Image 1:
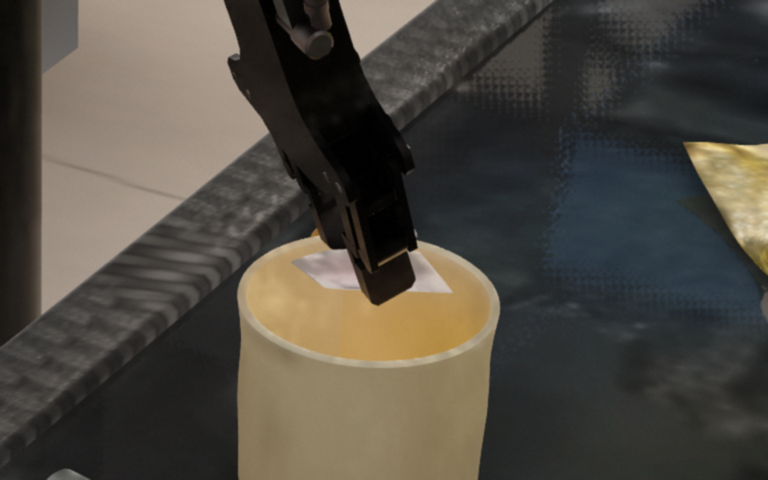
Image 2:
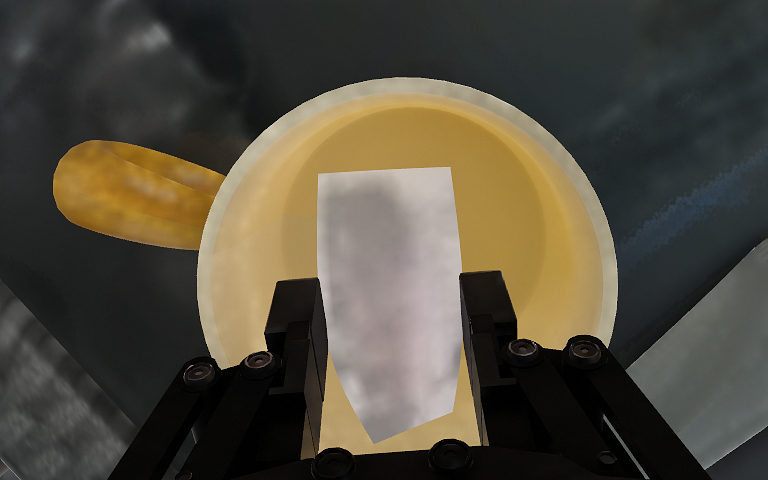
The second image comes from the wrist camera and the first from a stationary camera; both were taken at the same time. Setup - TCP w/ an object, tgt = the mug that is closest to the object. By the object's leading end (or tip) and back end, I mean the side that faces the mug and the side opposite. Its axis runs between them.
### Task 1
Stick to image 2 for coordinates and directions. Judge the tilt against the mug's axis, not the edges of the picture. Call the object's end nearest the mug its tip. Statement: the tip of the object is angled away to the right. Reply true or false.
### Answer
false

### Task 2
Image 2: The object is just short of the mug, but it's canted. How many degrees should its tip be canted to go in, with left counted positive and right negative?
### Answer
-2°

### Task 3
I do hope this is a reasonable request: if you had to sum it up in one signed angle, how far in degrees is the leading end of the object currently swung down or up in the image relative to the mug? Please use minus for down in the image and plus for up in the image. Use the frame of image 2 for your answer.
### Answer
-15°

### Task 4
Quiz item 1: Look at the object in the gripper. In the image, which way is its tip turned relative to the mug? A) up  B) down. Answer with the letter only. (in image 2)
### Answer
B

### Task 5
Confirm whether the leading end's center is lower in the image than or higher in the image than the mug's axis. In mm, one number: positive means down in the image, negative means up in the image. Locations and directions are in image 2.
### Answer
4

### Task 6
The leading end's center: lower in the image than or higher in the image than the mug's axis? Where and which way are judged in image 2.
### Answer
Lower

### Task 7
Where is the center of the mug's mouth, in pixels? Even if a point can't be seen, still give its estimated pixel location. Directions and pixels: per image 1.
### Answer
(369, 295)

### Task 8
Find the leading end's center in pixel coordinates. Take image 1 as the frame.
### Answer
(356, 274)

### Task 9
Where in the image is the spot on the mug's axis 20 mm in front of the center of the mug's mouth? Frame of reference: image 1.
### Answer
(372, 246)

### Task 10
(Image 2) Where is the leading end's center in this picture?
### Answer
(391, 322)

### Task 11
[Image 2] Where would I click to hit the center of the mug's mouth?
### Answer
(403, 293)

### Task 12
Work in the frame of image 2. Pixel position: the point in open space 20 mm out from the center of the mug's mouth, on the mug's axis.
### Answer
(399, 317)

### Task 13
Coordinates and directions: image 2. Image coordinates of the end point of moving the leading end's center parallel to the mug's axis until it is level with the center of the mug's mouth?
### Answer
(393, 312)

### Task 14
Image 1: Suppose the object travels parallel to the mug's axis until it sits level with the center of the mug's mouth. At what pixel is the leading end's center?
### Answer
(355, 294)

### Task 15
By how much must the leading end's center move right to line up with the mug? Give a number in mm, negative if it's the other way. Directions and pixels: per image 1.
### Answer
5
